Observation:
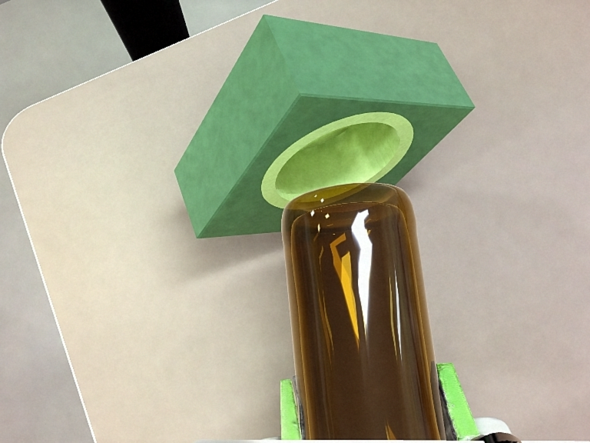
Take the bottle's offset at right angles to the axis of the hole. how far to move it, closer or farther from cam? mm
closer, 1.8 mm
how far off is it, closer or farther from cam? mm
farther, 1.8 mm
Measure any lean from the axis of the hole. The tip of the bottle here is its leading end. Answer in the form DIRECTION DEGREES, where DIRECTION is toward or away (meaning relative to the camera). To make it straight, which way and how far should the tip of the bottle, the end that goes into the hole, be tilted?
away 7
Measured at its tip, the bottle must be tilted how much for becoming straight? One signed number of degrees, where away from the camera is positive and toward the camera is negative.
+7°
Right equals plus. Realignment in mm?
3.3 mm
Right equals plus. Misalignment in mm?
-3.3 mm
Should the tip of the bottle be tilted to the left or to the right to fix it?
The tip should be tilted to the left.
